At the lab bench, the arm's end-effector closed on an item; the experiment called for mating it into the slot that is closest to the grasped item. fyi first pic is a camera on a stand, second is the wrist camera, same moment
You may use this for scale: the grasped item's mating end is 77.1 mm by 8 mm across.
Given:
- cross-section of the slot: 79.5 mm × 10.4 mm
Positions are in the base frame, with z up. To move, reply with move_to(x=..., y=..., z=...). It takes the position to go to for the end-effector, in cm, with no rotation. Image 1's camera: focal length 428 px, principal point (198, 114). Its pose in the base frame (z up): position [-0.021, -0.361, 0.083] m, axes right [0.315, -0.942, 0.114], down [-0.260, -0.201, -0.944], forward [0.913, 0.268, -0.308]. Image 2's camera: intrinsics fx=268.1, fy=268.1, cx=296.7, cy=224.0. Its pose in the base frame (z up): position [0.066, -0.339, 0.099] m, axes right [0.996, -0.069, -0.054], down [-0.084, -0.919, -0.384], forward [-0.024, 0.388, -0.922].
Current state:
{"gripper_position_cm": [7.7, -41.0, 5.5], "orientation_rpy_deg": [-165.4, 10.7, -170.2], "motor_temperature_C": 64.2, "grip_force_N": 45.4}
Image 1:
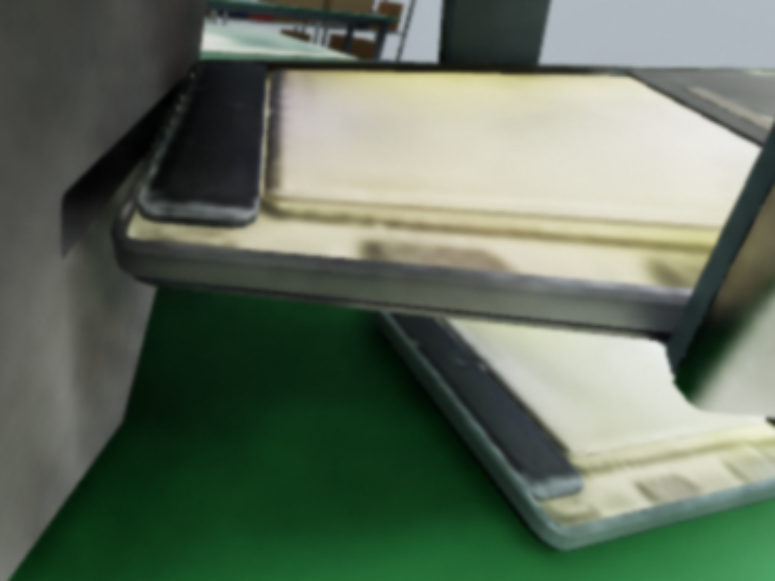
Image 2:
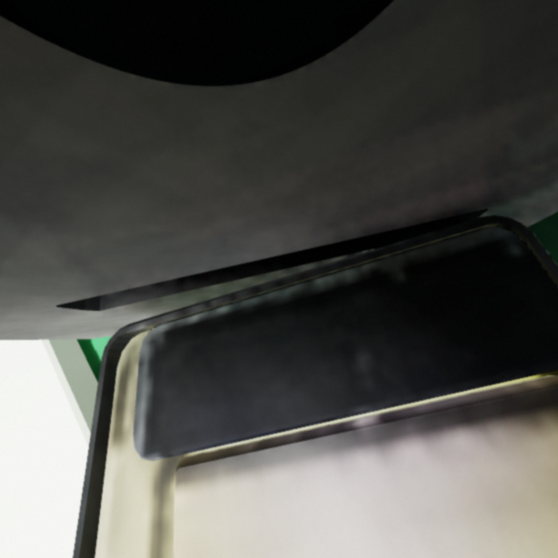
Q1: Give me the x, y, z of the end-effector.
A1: [7.7, -41.0, 5.5]
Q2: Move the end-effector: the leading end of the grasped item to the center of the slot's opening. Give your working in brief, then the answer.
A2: Now at [7.7, -41.0, 5.5]
Move by [-0.2, 0.4, 0.0]
x: 7.7 - 0.2 = 7.5
y: -41.0 + 0.4 = -40.6
z: 5.5 + 0.0 = 5.5
=> move_to(x=7.5, y=-40.6, z=5.5)
